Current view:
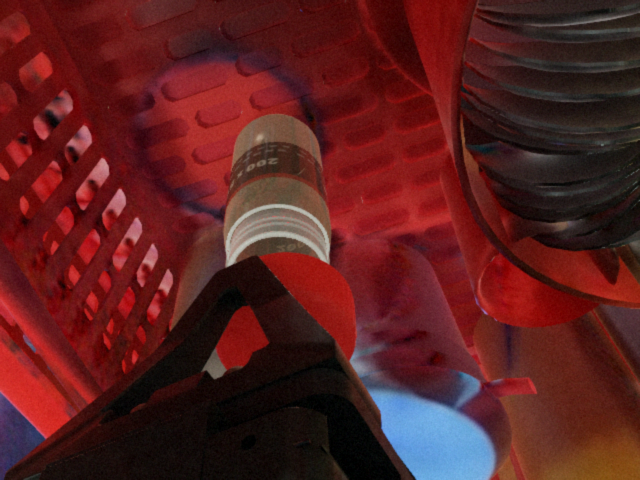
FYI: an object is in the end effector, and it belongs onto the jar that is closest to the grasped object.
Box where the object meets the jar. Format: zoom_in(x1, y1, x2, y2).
zoom_in(180, 200, 410, 430)
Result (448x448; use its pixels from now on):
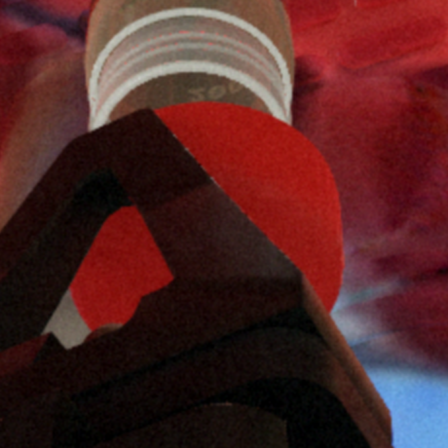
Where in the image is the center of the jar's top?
(191, 147)
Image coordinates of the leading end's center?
(206, 211)
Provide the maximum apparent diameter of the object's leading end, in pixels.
266 px
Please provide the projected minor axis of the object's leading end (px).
206 px
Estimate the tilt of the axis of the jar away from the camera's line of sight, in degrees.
36°
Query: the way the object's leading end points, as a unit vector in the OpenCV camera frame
[-0.04, -0.55, 0.84]
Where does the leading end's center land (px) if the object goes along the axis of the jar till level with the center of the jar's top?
(204, 146)
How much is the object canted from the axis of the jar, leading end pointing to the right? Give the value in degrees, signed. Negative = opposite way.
+1
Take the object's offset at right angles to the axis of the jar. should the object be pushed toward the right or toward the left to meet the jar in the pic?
toward the left
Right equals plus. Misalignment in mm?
2.3 mm
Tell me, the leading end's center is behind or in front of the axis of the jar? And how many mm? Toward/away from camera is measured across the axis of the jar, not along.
in front, 0.2 mm
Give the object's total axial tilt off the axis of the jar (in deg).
1°
